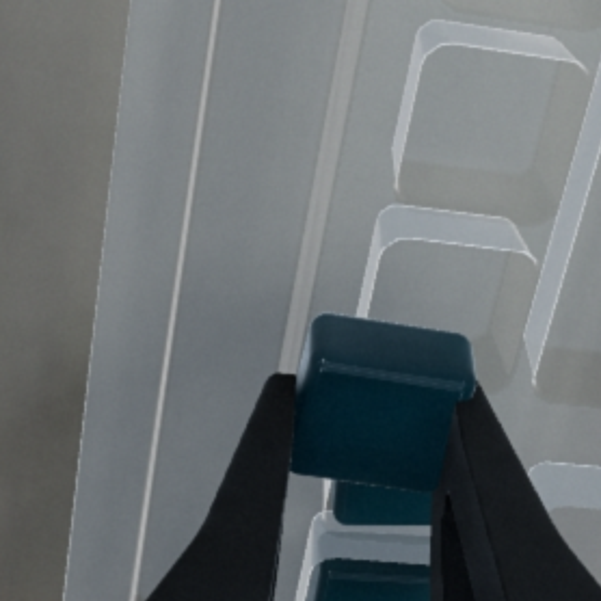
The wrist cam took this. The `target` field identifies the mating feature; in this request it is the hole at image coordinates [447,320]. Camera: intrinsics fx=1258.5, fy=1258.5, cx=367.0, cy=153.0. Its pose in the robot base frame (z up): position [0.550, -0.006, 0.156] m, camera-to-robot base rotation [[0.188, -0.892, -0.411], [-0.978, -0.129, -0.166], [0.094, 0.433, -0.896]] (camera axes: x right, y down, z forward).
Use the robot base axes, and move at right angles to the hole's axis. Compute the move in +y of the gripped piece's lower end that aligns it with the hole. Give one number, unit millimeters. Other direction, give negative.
-11

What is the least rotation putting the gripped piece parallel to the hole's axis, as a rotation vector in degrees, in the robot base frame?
[3, 7, 0]

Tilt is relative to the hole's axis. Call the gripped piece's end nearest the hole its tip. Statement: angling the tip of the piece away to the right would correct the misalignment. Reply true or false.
false

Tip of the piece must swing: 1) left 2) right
1

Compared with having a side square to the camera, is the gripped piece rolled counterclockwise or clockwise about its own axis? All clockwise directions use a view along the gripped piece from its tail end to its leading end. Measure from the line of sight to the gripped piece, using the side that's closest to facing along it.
clockwise

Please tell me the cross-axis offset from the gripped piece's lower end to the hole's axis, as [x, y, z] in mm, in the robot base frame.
[2.5, -10.6, 0.0]

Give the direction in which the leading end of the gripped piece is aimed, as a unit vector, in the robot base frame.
[0.13, -0.05, -0.99]

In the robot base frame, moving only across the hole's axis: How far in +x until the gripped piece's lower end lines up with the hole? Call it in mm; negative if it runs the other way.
2

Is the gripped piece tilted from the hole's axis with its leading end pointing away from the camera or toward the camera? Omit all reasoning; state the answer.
toward

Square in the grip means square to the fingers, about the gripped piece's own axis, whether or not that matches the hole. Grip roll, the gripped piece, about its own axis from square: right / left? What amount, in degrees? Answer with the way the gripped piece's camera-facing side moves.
6° right

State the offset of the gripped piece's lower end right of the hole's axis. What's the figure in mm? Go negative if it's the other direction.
-11

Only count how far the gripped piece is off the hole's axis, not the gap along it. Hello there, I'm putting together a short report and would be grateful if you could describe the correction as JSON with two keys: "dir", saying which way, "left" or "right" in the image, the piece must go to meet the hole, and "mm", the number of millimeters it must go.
{"dir": "right", "mm": 11}
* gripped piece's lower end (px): (376, 376)
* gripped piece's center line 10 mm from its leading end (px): (378, 433)
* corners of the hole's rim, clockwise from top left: (384, 236), (546, 256), (506, 397), (351, 381)
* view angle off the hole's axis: 34°
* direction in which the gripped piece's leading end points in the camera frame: [-0.02, -0.54, 0.84]
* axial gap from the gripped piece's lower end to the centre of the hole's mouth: 11 mm
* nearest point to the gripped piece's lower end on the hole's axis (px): (460, 368)
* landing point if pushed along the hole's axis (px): (368, 327)
